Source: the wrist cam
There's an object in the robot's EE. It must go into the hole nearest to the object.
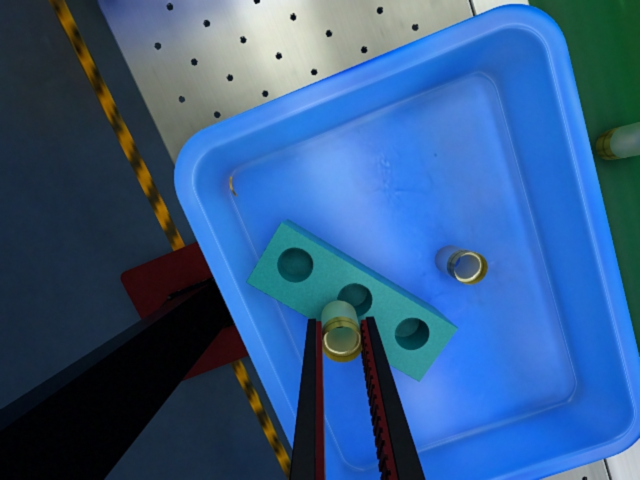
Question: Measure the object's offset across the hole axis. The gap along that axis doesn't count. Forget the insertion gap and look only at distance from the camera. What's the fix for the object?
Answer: Move it toward the camera.
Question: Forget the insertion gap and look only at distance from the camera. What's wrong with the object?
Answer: Too far from the camera.
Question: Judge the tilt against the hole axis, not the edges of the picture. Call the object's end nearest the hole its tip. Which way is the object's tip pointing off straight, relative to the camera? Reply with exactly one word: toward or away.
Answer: toward
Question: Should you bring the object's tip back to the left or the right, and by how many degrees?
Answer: The left, 2°
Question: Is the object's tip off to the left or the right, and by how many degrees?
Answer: The right, 2°
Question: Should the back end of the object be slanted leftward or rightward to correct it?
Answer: It should be slanted rightward.
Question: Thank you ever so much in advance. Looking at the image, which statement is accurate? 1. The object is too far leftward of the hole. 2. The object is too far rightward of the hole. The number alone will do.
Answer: 1
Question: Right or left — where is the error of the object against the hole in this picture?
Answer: Left
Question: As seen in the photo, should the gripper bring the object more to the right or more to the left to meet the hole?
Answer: It should bring it more to the right.
